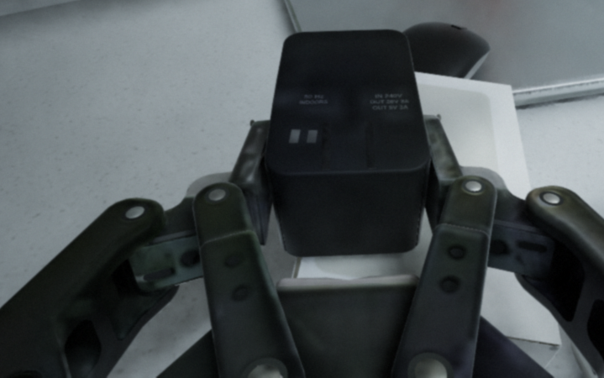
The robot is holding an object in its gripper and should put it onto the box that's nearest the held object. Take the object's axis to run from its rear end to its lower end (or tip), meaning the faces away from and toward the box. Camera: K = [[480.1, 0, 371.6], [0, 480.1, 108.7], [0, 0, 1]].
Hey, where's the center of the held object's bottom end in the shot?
(350, 170)

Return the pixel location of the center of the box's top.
(425, 167)

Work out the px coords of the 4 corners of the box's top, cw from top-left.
(345, 61), (512, 84), (563, 348), (280, 306)

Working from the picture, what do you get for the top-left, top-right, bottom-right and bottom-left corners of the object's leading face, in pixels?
(295, 109), (402, 106), (424, 253), (277, 259)

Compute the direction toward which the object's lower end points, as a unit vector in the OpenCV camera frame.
[0.00, 0.76, 0.65]

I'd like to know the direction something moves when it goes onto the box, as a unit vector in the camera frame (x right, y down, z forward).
[-0.09, 0.76, 0.65]

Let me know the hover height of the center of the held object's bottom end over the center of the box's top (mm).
3

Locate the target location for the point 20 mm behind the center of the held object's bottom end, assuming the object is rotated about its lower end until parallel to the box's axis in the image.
(353, 132)

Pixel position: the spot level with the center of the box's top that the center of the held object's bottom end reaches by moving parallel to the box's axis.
(349, 175)

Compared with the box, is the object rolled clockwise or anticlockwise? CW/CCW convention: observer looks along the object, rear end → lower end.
anticlockwise

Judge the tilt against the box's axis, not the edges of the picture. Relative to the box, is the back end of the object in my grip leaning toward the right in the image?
No

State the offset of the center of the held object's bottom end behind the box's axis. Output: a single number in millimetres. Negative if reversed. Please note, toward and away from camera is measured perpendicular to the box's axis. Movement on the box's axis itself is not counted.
-11

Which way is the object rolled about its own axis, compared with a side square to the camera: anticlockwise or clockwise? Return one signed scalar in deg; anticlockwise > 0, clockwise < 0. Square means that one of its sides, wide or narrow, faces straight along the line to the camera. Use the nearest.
-1
